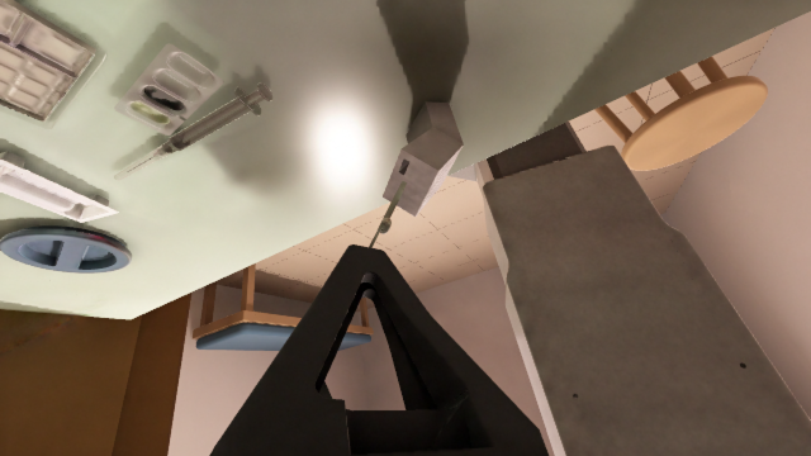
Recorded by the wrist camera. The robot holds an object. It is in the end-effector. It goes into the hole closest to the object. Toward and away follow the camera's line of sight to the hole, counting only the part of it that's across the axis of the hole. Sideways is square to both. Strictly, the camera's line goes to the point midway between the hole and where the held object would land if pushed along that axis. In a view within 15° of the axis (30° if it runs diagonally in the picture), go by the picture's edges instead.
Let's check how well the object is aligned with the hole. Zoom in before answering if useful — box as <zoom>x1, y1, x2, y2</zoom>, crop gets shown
<zoom>340, 130, 470, 260</zoom>
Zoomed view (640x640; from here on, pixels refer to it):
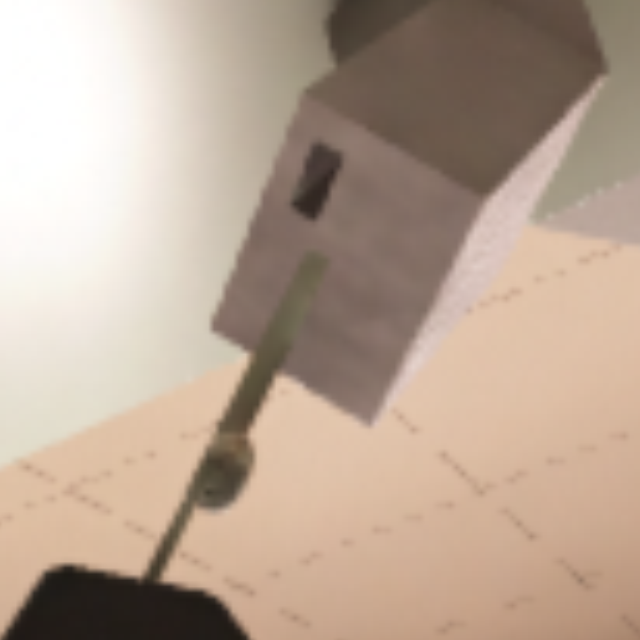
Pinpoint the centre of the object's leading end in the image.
(314, 265)
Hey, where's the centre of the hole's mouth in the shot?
(315, 181)
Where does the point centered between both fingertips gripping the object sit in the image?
(136, 615)
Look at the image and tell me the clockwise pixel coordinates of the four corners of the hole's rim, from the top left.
(315, 138), (344, 156), (316, 222), (288, 205)
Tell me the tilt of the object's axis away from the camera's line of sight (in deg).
30
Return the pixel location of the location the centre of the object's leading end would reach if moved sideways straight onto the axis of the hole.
(258, 228)
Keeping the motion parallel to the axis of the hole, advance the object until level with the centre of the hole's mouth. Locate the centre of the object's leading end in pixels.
(368, 216)
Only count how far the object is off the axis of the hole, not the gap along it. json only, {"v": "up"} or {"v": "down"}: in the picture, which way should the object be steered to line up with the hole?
{"v": "up"}
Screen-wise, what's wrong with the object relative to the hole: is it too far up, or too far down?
It's too far down on the screen.
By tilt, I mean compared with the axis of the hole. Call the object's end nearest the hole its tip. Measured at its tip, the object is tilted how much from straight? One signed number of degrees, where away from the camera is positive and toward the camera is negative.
+5°
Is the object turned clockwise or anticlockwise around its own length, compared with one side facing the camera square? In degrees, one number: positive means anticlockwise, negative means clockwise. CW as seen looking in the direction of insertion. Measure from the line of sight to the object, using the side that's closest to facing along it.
1
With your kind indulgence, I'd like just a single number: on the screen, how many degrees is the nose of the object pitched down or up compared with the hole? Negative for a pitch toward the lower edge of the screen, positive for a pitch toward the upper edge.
+10°
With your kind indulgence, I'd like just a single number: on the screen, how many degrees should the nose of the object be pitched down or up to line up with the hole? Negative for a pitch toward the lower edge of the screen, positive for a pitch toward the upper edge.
-10°
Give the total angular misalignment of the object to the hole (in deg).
11
